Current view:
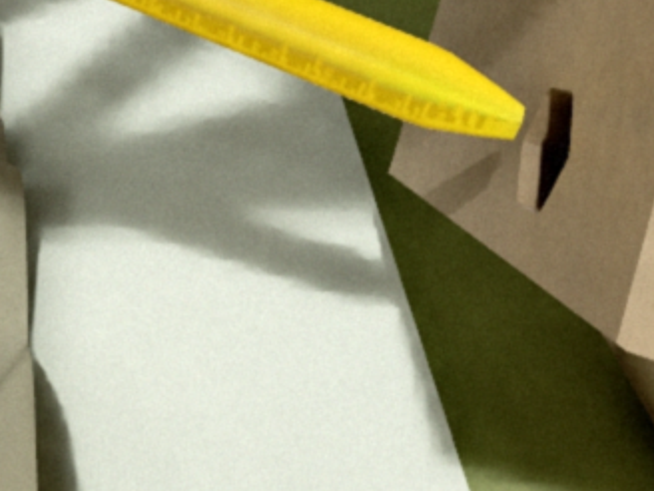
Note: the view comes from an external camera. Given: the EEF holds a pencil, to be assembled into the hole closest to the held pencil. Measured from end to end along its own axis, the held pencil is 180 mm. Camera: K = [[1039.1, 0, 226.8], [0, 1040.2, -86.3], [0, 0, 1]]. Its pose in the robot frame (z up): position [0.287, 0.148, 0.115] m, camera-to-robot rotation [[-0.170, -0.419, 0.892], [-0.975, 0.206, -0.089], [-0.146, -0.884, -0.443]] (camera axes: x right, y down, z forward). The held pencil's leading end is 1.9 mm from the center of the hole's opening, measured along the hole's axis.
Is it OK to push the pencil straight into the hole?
No. Tilt the pencil's rear end 4° toward the bottom of the picture and 8° toward the viewer, pivoting on its leading end. Move the pencil 1 mm toward the bottom of the picture and 2 mm toward the viewer. Then guide it straight in.
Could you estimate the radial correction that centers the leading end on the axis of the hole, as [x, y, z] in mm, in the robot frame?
[-1.9, 0.7, -0.1]
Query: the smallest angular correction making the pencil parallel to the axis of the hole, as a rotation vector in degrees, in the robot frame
[0, -4, 8]
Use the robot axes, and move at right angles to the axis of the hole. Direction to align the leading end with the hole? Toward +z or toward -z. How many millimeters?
0 mm
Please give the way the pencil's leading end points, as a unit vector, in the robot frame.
[-0.43, -0.81, -0.39]
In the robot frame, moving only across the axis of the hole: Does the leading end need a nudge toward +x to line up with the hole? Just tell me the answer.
no
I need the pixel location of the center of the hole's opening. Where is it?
[544, 148]
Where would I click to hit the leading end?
[521, 124]
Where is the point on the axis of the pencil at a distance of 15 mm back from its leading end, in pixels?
[356, 57]
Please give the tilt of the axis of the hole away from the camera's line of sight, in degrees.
70°
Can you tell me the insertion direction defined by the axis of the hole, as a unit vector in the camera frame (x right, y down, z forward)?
[0.95, 0.31, 0.00]
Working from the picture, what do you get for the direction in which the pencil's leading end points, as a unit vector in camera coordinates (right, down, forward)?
[0.92, 0.36, -0.14]
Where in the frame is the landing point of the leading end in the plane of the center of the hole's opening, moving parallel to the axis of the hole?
[542, 131]
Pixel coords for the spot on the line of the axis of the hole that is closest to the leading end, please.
[522, 141]
